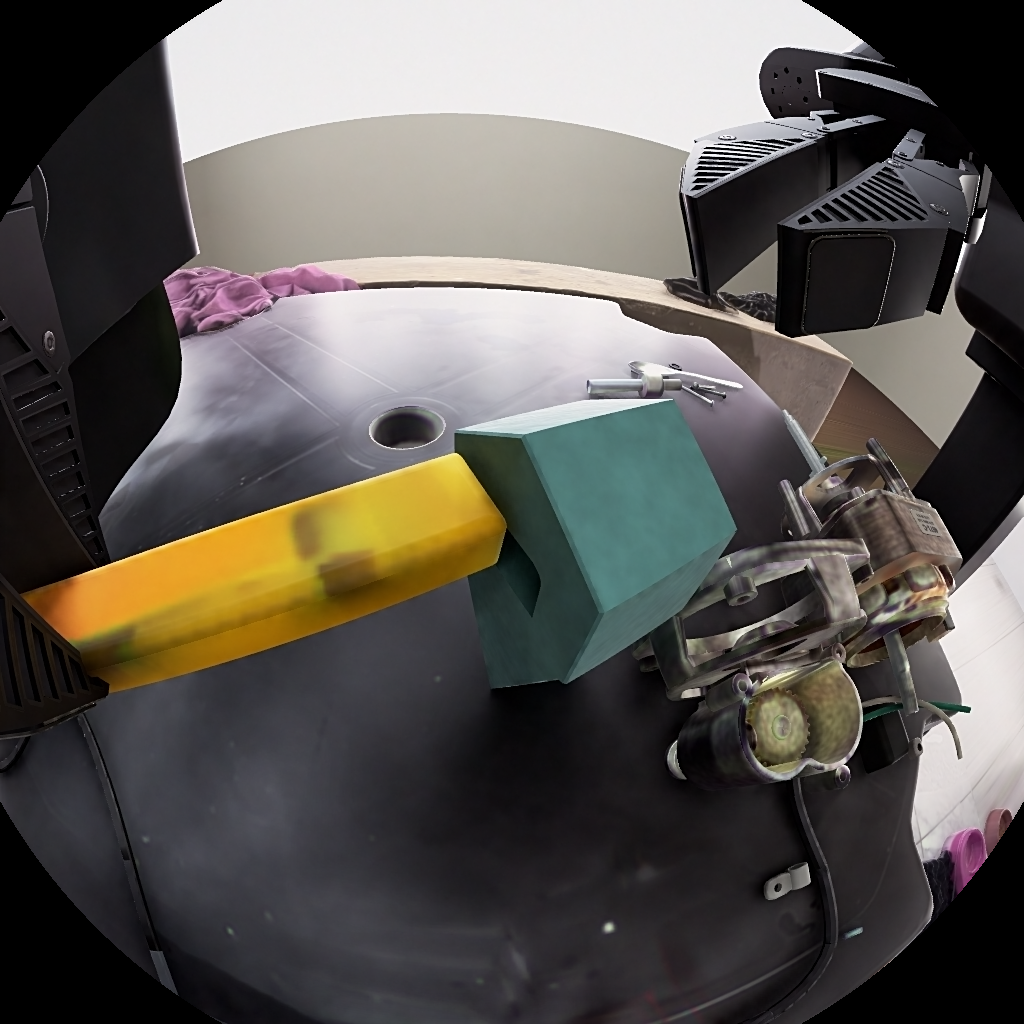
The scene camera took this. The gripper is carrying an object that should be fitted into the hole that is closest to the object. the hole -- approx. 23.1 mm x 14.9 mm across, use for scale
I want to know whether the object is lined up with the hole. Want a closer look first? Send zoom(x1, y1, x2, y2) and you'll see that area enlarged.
zoom(140, 250, 760, 870)
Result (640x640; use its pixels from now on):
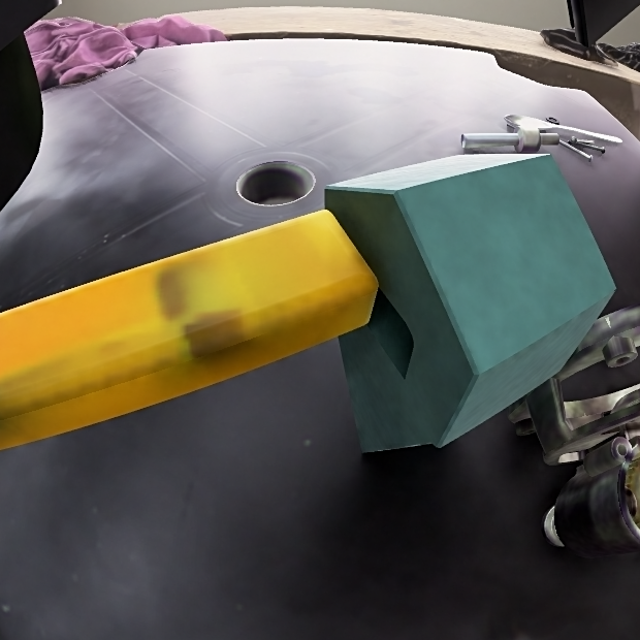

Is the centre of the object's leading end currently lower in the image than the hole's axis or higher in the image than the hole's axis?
Higher

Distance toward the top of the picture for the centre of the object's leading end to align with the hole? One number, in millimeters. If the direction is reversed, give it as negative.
-11

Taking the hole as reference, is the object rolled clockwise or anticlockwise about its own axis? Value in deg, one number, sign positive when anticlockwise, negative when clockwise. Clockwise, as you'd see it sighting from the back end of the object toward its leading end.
-6.6

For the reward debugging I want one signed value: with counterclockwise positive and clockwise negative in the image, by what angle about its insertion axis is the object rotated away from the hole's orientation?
-6.6°

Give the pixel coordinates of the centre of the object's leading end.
(353, 262)

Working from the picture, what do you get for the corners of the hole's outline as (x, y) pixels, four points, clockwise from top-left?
(352, 251), (416, 336), (405, 380), (350, 300)

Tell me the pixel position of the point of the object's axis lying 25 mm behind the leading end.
(225, 301)

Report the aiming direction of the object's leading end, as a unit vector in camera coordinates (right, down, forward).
[0.87, -0.27, 0.41]

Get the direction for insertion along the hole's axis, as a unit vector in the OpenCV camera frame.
[0.86, -0.31, 0.41]

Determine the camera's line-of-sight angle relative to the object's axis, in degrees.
69.4°

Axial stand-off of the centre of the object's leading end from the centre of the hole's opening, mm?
2 mm

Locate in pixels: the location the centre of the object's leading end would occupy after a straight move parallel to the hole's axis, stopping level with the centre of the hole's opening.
(361, 259)

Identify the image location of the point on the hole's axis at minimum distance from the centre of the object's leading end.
(371, 319)

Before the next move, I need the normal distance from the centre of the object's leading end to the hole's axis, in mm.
11 mm
